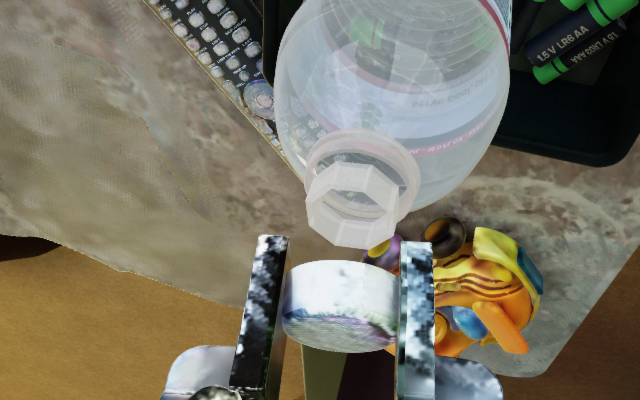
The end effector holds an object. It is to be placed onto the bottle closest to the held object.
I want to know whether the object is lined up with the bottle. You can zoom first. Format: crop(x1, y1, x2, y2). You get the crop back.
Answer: crop(270, 100, 500, 330)
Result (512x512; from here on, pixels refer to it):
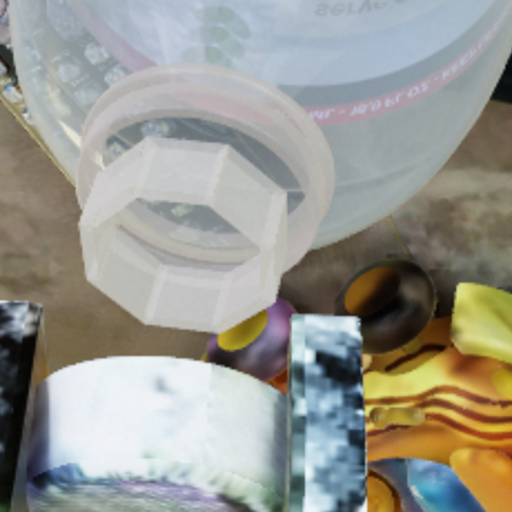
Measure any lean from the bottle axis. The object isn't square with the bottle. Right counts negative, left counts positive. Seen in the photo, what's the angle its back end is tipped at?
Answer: -10°
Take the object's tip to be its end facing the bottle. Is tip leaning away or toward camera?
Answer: toward
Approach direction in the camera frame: [0.24, -0.69, 0.68]
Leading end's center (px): (164, 415)
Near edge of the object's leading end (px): (188, 357)
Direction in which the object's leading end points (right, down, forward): [0.10, -0.85, 0.52]
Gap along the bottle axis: 1.4 cm
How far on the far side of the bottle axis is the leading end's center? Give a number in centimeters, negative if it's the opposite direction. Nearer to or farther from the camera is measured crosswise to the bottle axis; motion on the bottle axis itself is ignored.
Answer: +0.6
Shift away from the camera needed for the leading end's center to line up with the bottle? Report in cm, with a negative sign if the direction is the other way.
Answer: -0.6
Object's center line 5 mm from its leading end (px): (160, 463)
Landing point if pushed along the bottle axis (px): (193, 309)
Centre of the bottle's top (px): (177, 263)
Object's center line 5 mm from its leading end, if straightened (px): (153, 456)
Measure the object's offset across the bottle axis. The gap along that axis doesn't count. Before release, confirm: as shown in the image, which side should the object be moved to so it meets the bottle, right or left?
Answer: Left
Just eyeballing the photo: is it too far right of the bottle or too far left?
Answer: It's too far right.
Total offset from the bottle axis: 0.7 cm
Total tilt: 16 degrees
